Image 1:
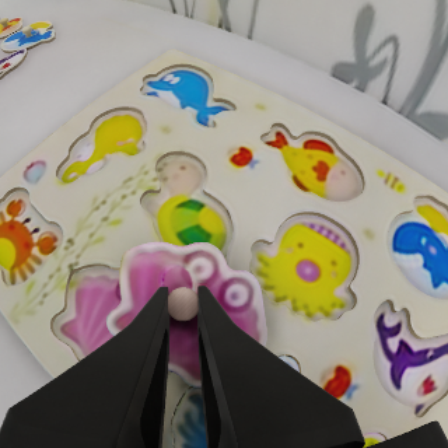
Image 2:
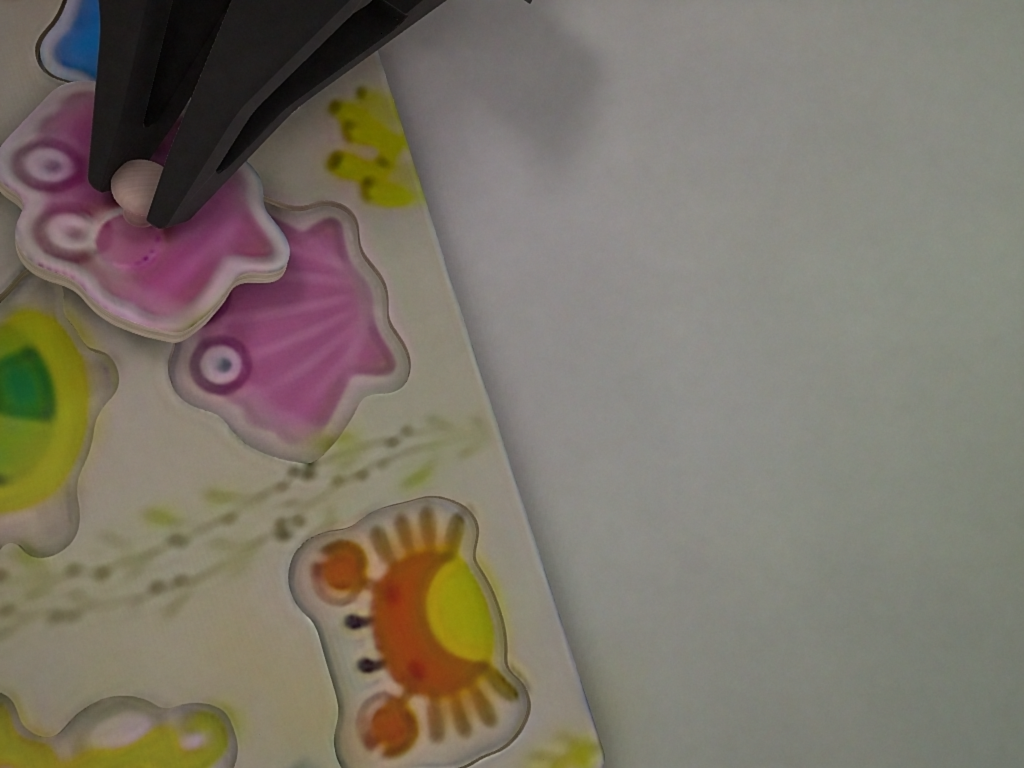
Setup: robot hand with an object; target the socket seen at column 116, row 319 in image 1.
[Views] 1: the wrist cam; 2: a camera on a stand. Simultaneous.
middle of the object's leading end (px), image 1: [188, 309]
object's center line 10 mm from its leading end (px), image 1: [189, 313]
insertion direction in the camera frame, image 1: [0.04, 0.58, 0.82]
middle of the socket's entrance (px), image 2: [276, 320]
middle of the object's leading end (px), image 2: [141, 209]
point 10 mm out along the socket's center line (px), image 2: [277, 307]
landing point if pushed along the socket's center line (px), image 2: [150, 241]
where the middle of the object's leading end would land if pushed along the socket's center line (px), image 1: [189, 318]

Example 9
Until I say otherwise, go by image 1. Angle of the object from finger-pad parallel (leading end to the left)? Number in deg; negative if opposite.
+1.3

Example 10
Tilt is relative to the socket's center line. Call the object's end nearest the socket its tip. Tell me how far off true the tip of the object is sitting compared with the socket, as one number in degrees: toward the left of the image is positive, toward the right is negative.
2.6°

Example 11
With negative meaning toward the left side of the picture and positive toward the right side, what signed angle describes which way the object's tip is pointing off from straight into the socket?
-2.6°

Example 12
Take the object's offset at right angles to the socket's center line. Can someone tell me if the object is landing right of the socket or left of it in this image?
It's landing right of it.

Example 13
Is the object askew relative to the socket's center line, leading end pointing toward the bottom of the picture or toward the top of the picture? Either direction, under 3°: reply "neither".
up

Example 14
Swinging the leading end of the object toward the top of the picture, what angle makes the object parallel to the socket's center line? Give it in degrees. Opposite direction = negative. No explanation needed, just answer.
-19.8
